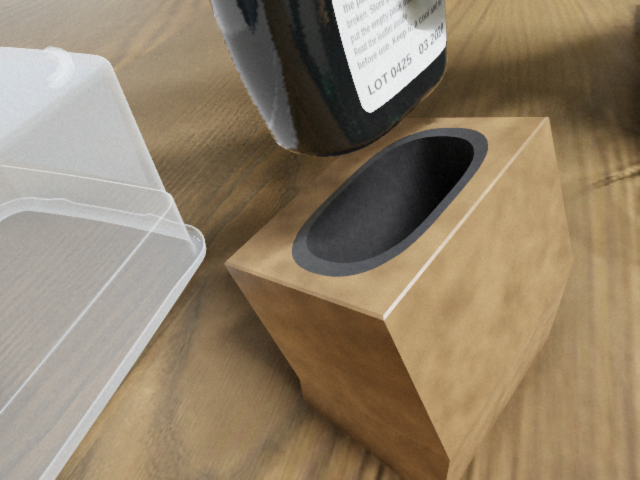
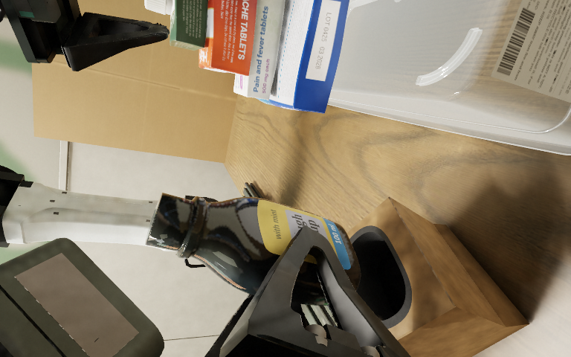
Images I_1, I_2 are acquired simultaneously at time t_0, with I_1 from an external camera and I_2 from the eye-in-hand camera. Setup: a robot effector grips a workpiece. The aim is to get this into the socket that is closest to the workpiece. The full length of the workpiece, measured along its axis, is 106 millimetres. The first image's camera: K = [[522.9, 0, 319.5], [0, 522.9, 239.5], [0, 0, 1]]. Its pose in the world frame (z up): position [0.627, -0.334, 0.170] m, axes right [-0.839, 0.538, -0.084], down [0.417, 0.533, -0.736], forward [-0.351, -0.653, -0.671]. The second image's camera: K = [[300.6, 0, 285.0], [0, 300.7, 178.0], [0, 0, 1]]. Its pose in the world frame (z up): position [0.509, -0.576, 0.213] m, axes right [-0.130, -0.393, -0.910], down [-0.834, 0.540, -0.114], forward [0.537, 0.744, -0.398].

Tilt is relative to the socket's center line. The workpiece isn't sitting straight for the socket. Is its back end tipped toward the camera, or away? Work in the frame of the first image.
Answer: Toward
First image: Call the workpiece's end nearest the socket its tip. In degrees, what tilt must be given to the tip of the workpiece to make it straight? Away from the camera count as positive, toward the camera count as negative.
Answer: -5°
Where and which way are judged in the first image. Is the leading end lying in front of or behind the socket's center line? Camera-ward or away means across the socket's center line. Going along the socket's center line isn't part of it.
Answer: In front
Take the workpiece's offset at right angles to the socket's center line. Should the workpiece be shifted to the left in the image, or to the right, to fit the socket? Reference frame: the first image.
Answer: It should be shifted to the left.
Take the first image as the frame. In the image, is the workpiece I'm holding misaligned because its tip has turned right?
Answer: No
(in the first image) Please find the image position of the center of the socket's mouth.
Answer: (390, 192)
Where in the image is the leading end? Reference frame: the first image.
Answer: (364, 106)
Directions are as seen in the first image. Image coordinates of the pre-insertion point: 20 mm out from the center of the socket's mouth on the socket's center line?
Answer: (366, 130)
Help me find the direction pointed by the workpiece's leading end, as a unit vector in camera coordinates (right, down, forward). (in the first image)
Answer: [0.27, 0.74, 0.62]
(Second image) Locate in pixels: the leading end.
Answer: (339, 261)
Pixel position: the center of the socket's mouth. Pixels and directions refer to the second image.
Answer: (373, 272)
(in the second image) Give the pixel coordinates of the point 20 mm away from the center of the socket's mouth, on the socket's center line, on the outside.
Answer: (351, 263)
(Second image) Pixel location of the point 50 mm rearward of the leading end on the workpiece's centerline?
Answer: (264, 244)
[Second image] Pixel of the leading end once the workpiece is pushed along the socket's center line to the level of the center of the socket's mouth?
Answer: (369, 273)
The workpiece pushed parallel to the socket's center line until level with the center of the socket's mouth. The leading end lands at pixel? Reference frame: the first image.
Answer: (397, 195)
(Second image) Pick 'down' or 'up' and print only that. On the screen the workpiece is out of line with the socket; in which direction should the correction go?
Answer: up
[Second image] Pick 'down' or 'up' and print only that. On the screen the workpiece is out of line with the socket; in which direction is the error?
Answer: down
